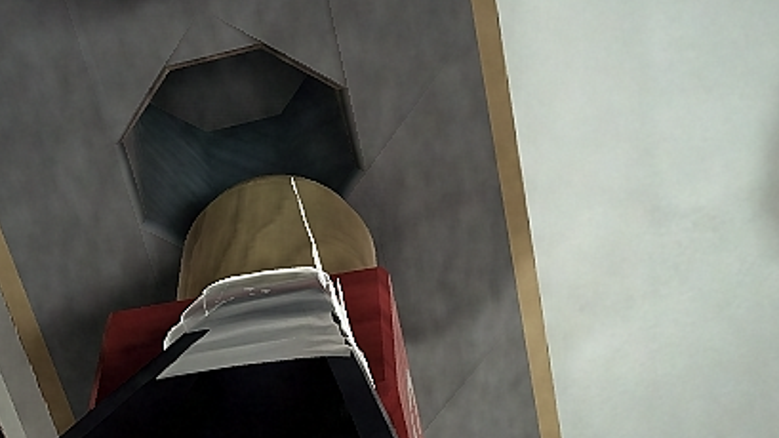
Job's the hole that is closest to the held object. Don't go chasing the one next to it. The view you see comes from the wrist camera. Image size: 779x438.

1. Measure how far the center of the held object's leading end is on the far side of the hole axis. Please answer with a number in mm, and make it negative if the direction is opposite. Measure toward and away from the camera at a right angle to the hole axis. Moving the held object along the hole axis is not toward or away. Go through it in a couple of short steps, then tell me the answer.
Leading end at (279, 246), hole at (241, 159)
Gap along the axis ≈ 2.3 mm
Pushed straight in, it lands at (277, 236)
Its miss has a component of 82.5 px away from the camera
Scale that way ≈ 6.84 px/mm
Offset = 82.5 / 6.84 = 12.1 mm
Final answer: 12.1

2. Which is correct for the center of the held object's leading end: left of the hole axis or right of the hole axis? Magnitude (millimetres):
right, 2.8 mm

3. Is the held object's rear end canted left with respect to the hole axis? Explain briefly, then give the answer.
Leading end at (279, 246)
10 mm back along its center line: (278, 291)
If it were straight, that would be at (288, 290)
The difference has a component of 9.9 px left
At about 8.31 px/mm, that's 9.9 / 8.31 = 1.2 mm
Its rear end leans asin(1.2 / 10) = 7° that way, so its leading end points right
Final answer: yes

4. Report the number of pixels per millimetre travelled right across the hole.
8.1

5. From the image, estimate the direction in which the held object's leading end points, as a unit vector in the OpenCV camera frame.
[-0.01, -0.54, 0.84]

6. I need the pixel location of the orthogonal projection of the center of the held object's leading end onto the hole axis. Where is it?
(242, 168)
